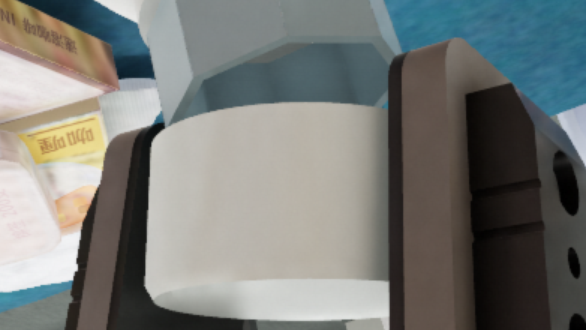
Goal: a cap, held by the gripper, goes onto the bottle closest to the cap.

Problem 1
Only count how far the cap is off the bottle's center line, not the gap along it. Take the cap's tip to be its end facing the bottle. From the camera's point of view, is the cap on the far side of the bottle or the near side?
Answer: The far side
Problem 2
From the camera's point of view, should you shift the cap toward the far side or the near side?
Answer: The near side
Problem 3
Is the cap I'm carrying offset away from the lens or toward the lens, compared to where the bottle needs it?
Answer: It's offset away from the lens.
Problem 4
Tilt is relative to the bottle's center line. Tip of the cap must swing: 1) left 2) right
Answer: 1
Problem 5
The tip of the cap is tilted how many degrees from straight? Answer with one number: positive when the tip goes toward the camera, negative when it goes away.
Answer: +7°
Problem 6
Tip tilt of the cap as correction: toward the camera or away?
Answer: As correction, the tip should be tilted 7° away from the camera.
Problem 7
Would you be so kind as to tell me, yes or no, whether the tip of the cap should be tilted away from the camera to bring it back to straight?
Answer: Yes
